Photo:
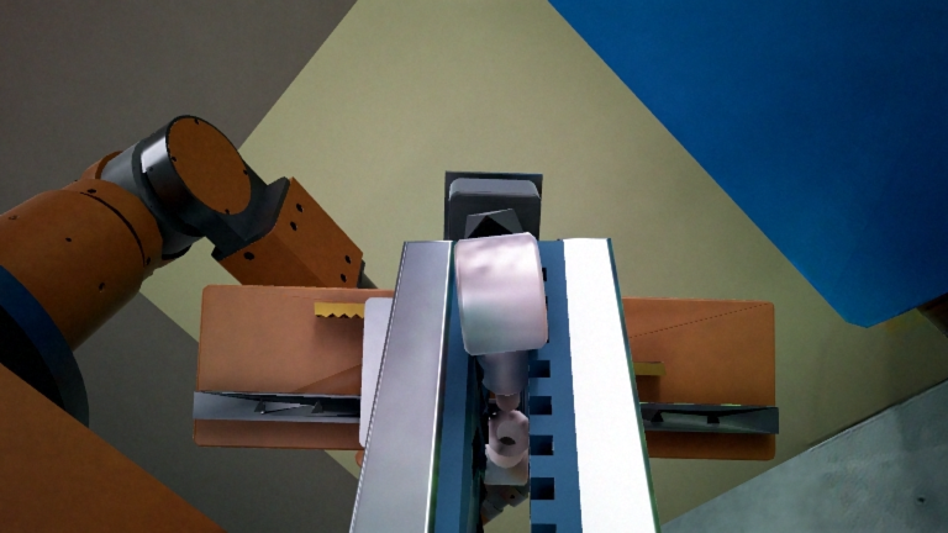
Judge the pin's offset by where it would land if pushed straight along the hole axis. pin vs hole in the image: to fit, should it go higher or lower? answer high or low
low
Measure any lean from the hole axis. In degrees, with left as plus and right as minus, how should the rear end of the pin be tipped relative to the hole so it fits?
-5°
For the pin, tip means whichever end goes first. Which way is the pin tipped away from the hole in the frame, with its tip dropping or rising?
dropping
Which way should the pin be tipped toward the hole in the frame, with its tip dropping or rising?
rising
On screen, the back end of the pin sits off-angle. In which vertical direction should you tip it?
Down
